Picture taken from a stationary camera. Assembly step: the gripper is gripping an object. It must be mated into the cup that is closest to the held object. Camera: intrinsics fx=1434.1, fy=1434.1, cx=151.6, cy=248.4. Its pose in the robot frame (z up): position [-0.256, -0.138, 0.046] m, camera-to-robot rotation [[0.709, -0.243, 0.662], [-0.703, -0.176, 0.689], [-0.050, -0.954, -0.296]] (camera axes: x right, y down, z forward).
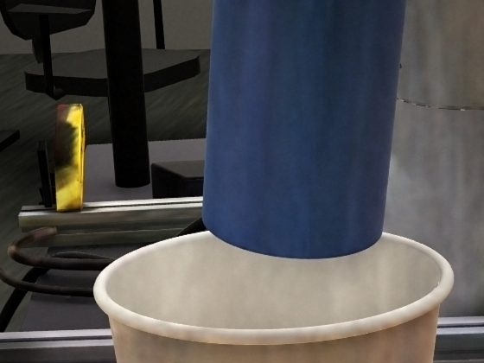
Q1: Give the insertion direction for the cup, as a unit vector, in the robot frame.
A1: [0.00, 0.00, -1.00]
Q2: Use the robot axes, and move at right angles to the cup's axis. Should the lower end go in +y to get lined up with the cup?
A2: Yes
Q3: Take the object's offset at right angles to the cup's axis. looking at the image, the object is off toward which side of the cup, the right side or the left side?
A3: the right side
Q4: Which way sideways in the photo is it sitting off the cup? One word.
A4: right
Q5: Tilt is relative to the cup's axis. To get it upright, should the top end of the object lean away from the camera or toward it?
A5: away
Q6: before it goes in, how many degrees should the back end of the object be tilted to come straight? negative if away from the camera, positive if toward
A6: -5.0°
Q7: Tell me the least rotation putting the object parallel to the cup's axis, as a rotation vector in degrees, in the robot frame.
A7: [-8, 0, 0]
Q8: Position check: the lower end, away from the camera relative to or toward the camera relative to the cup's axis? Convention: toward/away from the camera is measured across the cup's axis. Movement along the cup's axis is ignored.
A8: Toward
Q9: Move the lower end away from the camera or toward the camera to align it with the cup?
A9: Away
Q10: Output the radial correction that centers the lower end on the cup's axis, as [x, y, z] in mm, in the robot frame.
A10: [-0.7, 5.7, 0.0]
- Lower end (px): [292, 225]
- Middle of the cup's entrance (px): [271, 272]
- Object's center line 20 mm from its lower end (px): [300, 139]
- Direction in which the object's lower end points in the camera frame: [-0.05, 0.92, 0.38]
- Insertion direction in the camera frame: [0.05, 0.95, 0.30]
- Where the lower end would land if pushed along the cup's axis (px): [293, 276]
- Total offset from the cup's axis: 5.7 mm
